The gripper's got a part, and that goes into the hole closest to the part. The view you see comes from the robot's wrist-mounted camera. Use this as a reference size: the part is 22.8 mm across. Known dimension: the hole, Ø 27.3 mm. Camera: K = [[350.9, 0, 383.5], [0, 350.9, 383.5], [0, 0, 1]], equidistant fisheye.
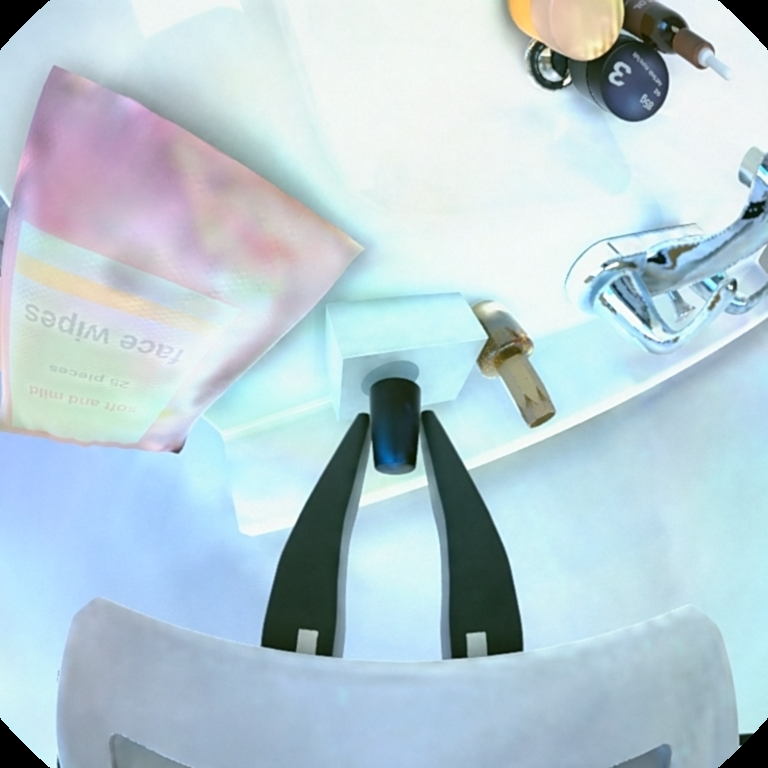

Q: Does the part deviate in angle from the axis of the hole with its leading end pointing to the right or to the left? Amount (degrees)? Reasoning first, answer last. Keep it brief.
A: Leading end at [395, 391]
30 mm back along its center line: [395, 455]
If it were straight, that would be at [418, 452]
The difference has a component of 22.6 px to the left
At about 2.53 px/mm, that's 22.6 / 2.53 = 8.9 mm
Its back end leans asin(8.9 / 30) = 17° that way, so its leading end points to the right
Answer: right, 17°
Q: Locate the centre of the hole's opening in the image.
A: [390, 380]
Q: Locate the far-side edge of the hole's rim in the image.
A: [395, 394]
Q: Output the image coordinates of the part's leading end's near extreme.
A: [390, 376]
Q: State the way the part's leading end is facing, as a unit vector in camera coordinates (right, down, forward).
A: [0.01, -0.84, 0.55]
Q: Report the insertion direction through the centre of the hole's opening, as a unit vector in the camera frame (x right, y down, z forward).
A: [-0.29, -0.80, 0.52]
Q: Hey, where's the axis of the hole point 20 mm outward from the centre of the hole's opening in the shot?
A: [404, 418]
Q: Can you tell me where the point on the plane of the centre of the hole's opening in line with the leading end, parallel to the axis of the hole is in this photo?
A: [390, 379]
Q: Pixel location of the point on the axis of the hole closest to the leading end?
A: [394, 391]
